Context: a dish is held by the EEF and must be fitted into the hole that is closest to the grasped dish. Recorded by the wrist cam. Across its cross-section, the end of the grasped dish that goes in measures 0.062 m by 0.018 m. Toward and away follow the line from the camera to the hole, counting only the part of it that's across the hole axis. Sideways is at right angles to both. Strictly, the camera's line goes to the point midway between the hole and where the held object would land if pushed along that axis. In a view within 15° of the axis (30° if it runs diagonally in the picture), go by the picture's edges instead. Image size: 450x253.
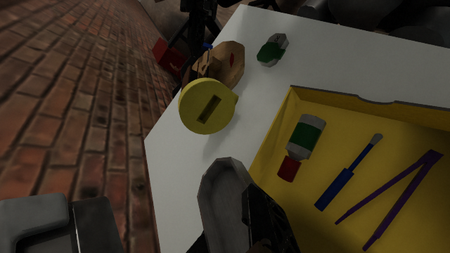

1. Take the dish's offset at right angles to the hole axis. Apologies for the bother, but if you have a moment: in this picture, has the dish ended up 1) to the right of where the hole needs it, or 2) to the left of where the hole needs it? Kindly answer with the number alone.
2
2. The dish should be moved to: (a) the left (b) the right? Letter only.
b
